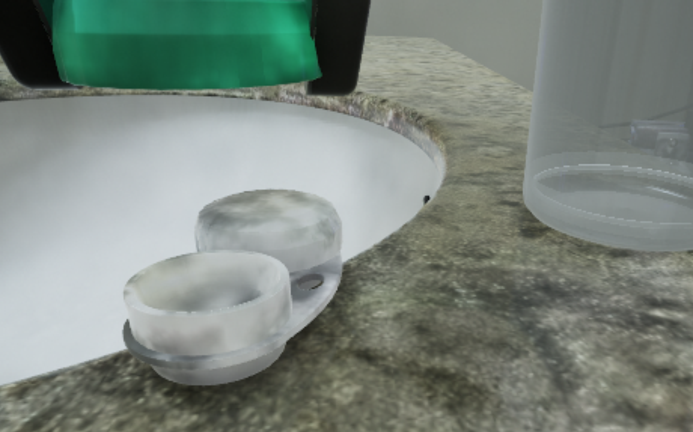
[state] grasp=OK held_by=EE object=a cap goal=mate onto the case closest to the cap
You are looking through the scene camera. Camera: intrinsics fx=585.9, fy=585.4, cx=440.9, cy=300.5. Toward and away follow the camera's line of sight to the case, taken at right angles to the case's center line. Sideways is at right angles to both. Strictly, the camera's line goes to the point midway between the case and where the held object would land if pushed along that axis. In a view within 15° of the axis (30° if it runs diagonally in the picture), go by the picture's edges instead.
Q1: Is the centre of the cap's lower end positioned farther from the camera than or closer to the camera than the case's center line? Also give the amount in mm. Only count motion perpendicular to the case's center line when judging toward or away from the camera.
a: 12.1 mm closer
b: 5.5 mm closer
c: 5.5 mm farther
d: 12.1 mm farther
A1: a
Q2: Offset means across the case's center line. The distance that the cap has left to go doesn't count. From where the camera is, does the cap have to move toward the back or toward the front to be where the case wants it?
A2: back
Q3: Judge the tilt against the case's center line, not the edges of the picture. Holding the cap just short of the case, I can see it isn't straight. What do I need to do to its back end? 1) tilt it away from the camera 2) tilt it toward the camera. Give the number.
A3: 2
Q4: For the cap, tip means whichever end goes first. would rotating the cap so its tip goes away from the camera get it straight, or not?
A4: yes
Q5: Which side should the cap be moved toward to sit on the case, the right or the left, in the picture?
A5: left
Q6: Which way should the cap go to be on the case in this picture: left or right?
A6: left
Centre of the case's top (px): (209, 278)
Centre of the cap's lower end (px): (201, 76)
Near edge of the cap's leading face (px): (206, 90)
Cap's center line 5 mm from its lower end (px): (195, 34)
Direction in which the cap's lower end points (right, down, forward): [-0.01, 0.90, 0.44]
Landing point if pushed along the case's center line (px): (233, 307)
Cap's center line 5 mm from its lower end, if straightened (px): (195, 34)
